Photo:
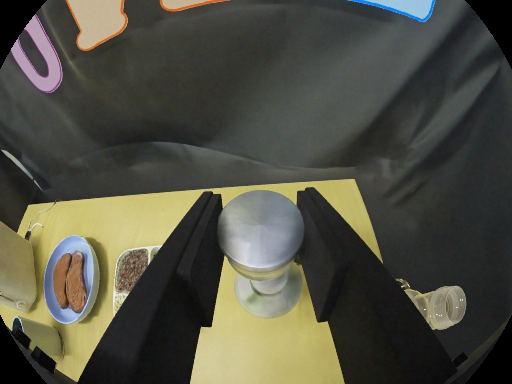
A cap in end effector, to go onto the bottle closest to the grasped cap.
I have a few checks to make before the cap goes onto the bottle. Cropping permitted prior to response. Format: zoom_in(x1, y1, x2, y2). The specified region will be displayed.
zoom_in(210, 210, 320, 320)
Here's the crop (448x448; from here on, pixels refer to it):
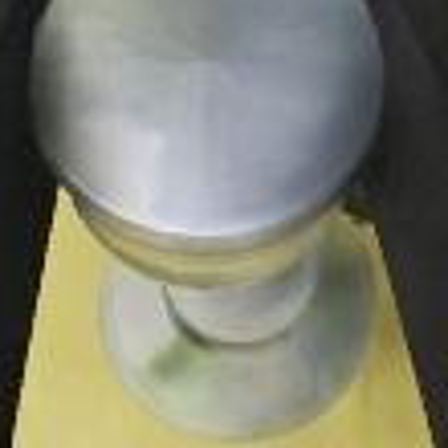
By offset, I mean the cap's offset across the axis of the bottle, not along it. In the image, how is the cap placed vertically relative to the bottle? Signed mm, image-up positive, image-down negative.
-1.9 mm
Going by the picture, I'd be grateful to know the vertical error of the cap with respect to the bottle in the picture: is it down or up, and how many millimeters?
Down, 1.9 mm
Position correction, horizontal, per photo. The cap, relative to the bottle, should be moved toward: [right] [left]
Right
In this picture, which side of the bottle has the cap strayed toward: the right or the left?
It has strayed toward the left.
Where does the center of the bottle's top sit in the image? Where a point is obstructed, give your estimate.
[241, 244]
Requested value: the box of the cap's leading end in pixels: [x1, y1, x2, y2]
[68, 29, 349, 293]
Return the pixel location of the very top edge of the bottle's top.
[239, 164]
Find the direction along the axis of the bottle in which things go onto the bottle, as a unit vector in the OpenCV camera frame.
[0.05, 0.59, 0.80]
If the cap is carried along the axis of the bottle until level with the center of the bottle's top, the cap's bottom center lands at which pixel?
[217, 256]
